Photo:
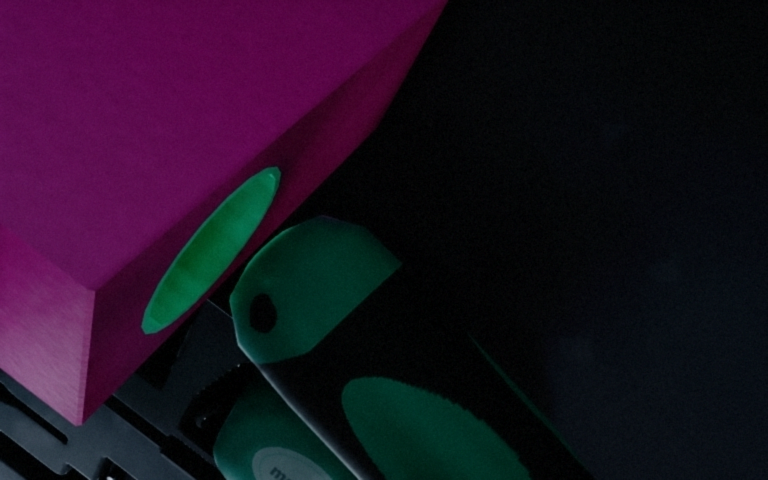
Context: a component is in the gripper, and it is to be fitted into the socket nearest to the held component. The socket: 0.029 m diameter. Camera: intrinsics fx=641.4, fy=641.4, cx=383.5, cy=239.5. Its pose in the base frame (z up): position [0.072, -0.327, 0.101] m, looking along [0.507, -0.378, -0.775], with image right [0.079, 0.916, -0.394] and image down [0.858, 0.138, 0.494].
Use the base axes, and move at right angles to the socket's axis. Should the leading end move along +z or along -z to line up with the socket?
+z
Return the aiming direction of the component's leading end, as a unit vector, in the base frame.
[-0.64, -0.75, -0.13]
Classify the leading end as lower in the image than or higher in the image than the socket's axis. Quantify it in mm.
Higher, 5.1 mm
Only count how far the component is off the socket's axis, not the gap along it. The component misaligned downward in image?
No
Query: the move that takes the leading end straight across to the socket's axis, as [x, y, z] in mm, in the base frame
[1.5, -1.0, 5.2]
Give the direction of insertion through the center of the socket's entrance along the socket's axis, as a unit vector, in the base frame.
[-0.56, -0.83, 0.00]
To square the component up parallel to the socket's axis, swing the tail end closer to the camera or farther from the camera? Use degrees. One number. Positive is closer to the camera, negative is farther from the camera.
-0.7
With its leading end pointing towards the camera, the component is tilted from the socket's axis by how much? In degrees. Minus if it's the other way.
-0.7
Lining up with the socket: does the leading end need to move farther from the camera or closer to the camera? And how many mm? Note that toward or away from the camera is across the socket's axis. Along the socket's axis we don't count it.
Closer, 2.2 mm
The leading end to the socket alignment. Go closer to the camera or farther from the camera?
Closer
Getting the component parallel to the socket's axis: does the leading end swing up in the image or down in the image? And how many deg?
Down, 9.8°
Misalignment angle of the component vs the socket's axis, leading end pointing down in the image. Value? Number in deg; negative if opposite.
-9.8
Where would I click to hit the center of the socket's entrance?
(216, 250)
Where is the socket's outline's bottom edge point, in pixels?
(154, 326)
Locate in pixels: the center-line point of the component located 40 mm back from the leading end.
(443, 435)
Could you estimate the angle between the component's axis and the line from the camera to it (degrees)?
80.2°
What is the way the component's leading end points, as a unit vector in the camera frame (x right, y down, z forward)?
[-0.69, -0.72, 0.06]
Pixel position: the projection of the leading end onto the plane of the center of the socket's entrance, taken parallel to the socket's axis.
(238, 226)
